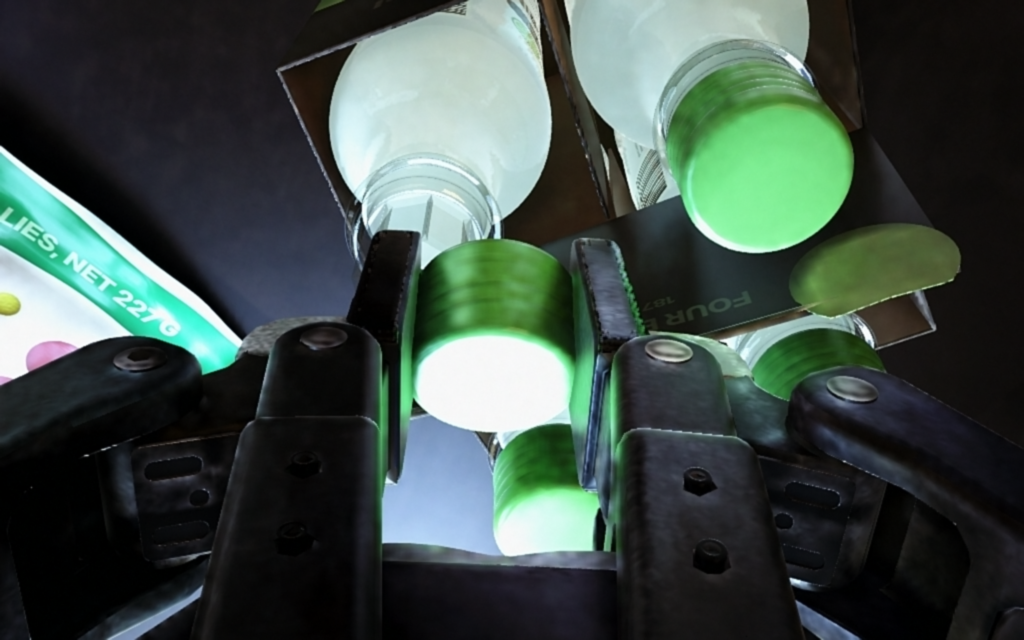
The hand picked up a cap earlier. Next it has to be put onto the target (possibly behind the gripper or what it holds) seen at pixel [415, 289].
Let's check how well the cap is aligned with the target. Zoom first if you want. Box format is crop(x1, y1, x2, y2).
crop(150, 60, 660, 570)
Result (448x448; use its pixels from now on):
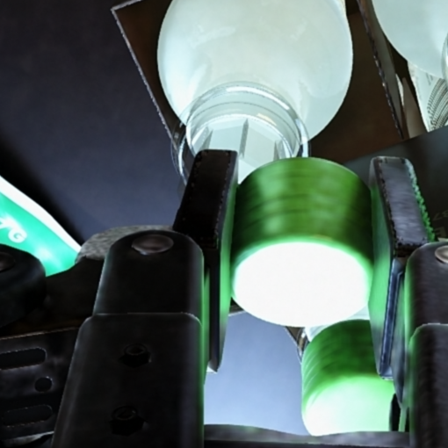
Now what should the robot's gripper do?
Tilt the cap's back end 16 deg closer to the camera, pivoting on its leading end. Shift the cap 12.6 mm left and 3.2 mm farther from the camera. Then push it straight on.
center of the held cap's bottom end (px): [303, 206]
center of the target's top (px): [233, 201]
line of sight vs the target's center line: 31 deg
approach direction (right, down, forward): [-0.01, -0.54, 0.84]
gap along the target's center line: 4.8 mm
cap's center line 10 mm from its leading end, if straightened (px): [302, 237]
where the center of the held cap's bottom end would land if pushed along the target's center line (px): [303, 192]
